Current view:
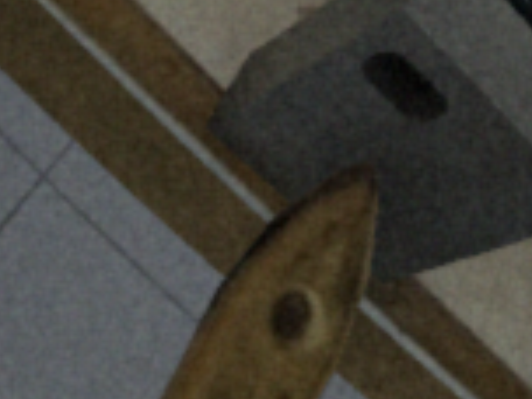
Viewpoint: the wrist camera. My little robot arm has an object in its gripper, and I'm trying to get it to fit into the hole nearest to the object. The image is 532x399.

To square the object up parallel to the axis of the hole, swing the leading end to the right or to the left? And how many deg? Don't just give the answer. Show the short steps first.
Leading end at (364, 167)
30 mm back along its center line: (293, 306)
If it were straight, that would be at (303, 306)
The difference has a component of 8.9 px to the left
At about 6.43 px/mm, that's 8.9 / 6.43 = 1.4 mm
Its back end leans asin(1.4 / 30) = 3° that way, so its leading end points to the right
Answer: 3° left
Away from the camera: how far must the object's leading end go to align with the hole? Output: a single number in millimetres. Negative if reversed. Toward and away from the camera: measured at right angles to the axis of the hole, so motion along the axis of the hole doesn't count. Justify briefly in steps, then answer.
Leading end at (364, 167), hole at (404, 87)
Gap along the axis ≈ 11.7 mm
Pushed straight in, it lands at (384, 121)
Its miss has a component of 38.6 px further from the camera
Scale that way ≈ 3.8 px/mm
Offset = 38.6 / 3.8 = 10.2 mm
Answer: -10.2
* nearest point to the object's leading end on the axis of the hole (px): (384, 134)
